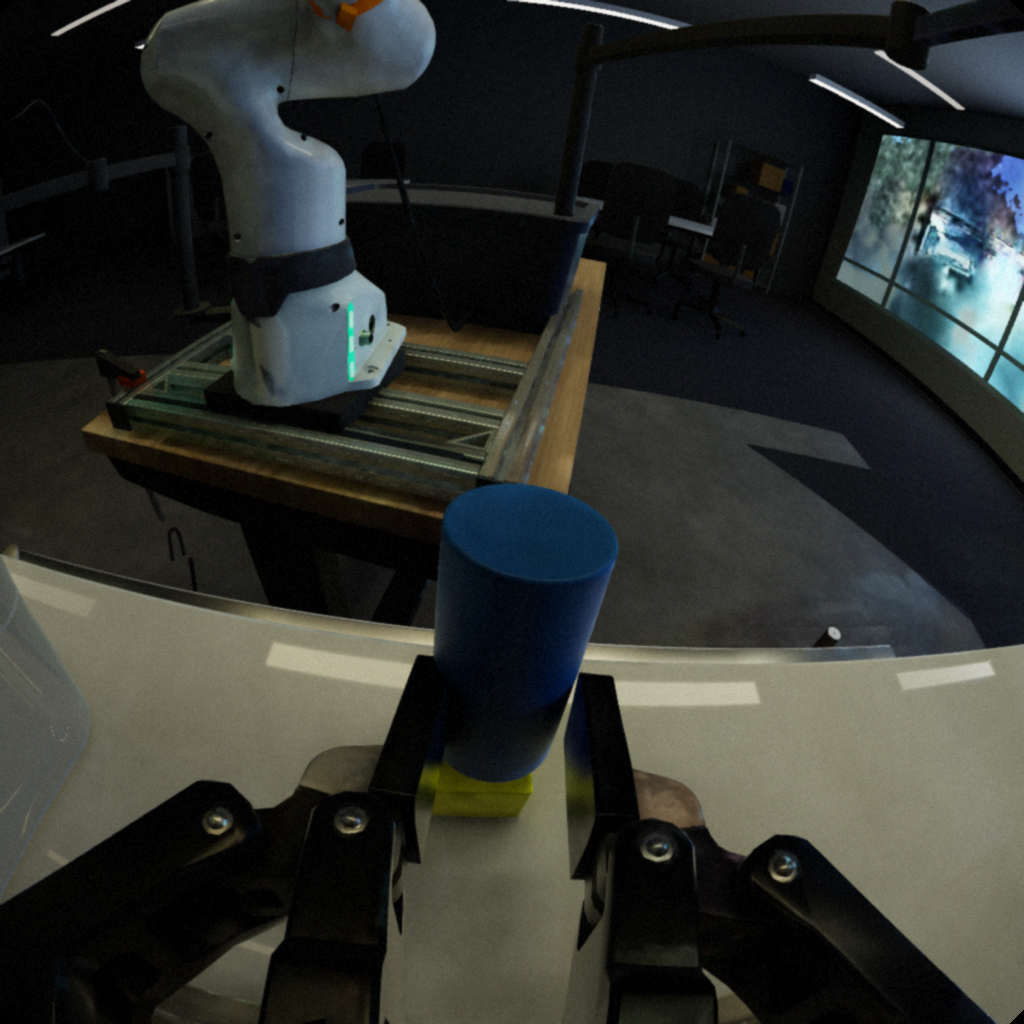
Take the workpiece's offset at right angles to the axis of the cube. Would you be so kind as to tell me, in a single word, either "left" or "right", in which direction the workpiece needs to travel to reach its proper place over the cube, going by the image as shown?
left
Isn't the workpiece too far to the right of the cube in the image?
Yes
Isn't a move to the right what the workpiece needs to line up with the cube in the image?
No
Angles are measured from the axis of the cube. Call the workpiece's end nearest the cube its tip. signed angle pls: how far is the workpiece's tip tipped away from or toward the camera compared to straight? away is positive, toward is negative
-10°
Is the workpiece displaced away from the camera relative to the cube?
Yes
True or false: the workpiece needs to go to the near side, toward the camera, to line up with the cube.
True
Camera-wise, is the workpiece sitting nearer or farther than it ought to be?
farther
